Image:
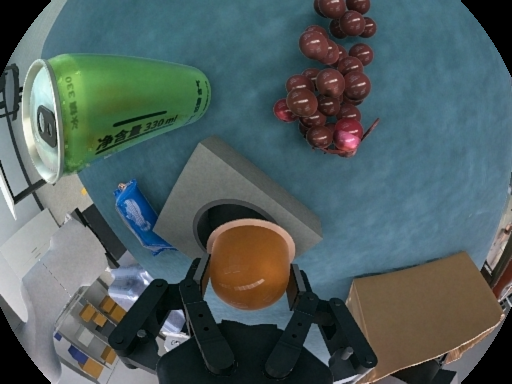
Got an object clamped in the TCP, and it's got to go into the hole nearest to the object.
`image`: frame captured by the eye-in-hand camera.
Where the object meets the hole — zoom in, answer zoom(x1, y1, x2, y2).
zoom(130, 140, 330, 340)
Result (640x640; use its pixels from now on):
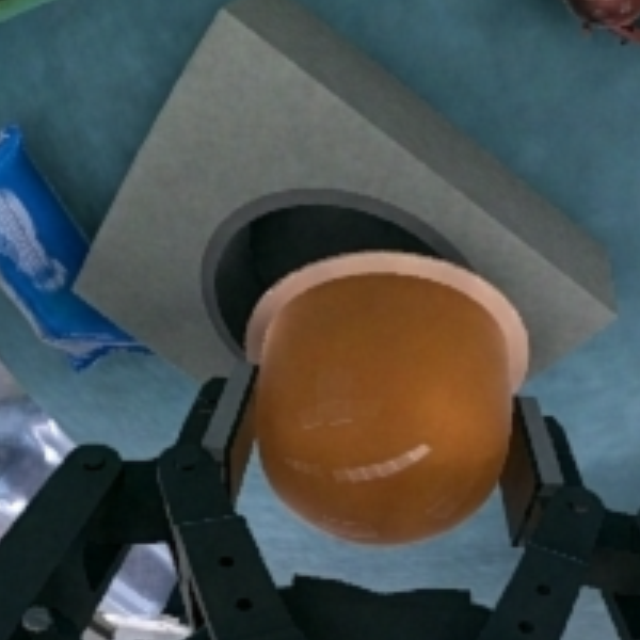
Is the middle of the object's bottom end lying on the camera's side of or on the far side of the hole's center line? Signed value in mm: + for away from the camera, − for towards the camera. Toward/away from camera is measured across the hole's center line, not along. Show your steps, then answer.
Leading end at [386, 362], hole at [339, 319]
Gap along the axis ≈ 18.6 mm
Pushed straight in, it lands at [397, 319]
Its miss has a component of 18.1 px towards the camera
Scale that way ≈ 2.29 px/mm
Offset = 18.1 / 2.29 = 7.9 mm
So: -7.9
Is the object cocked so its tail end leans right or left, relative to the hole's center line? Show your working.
Leading end at [386, 362]
50 mm back along its center line: [377, 515]
If it were straight, that would be at [346, 509]
The difference has a component of 32.3 px right
At about 4.33 px/mm, that's 32.3 / 4.33 = 7.5 mm
Its tail end leans asin(7.5 / 50) = 9° that way, so its leading end points left
So: right
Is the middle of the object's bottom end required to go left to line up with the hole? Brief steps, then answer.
Leading end at [386, 362], hole at [339, 319]
Gap along the axis ≈ 18.6 mm
Pushed straight in, it lands at [397, 319]
Its miss has a component of 55.5 px right
Scale that way ≈ 3.21 px/mm
Offset = 55.5 / 3.21 = 17.3 mm
So: yes
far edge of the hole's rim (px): [317, 398]
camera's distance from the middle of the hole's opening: 19.8 cm
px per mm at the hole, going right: 3.2
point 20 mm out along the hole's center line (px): [322, 364]
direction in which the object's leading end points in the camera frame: [0.02, -0.49, 0.87]
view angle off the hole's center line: 45 deg
